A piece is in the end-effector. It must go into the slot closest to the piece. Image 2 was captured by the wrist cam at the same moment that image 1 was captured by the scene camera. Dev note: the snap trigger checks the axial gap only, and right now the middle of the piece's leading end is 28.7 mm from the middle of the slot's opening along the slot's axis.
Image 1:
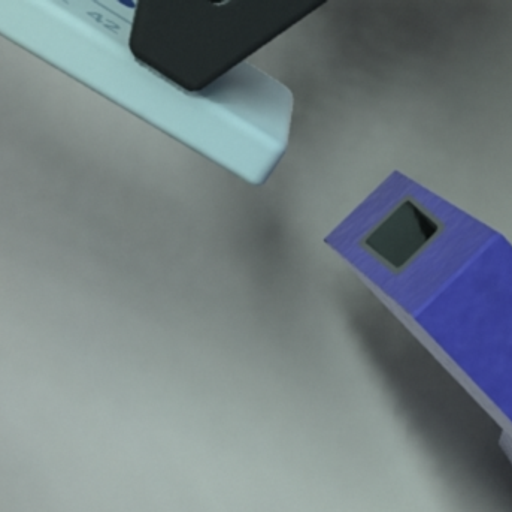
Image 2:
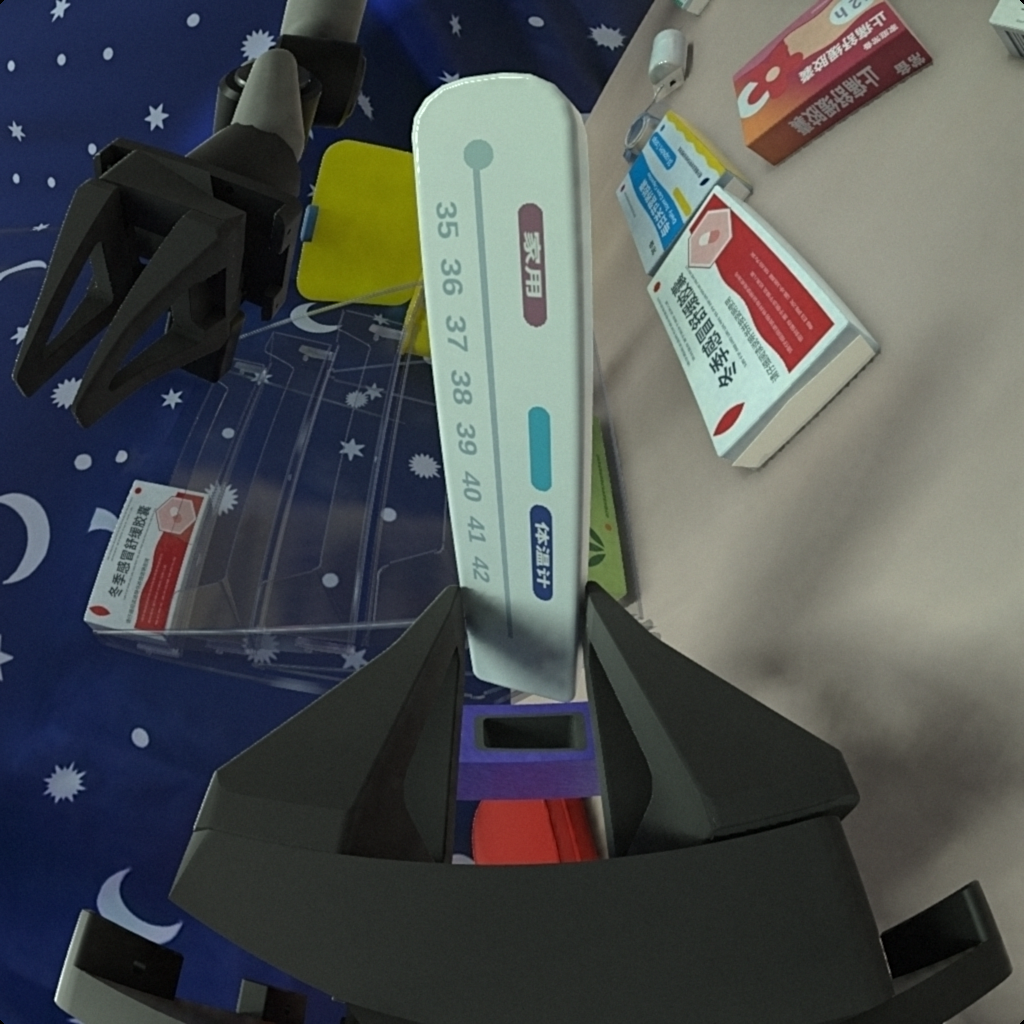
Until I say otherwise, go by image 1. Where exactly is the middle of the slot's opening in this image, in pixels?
[402, 233]
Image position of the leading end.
[281, 141]
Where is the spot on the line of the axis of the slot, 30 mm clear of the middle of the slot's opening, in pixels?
[295, 118]
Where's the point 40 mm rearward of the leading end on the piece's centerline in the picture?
[97, 28]
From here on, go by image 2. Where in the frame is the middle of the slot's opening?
[529, 733]
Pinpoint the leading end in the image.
[527, 682]
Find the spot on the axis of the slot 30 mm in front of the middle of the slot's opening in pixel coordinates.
[527, 696]
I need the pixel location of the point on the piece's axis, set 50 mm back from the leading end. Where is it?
[520, 528]
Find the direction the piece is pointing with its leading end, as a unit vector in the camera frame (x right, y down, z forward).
[0.05, 0.87, 0.50]
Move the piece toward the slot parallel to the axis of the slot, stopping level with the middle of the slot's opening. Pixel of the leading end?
[529, 719]
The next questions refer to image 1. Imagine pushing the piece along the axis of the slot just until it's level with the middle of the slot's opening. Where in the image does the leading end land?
[384, 250]
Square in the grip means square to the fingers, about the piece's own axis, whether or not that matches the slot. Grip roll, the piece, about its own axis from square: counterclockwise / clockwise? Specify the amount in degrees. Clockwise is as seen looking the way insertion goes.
Clockwise, 19.4°
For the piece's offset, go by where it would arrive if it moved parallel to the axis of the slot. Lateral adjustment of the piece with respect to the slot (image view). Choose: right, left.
Right
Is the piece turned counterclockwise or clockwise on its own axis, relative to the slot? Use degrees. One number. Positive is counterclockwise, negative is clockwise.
-18.7
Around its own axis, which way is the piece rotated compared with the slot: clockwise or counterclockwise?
Clockwise
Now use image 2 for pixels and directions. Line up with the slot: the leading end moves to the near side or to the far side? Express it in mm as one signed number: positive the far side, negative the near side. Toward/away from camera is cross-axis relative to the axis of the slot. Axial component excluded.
-4.7
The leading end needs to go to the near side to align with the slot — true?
Yes
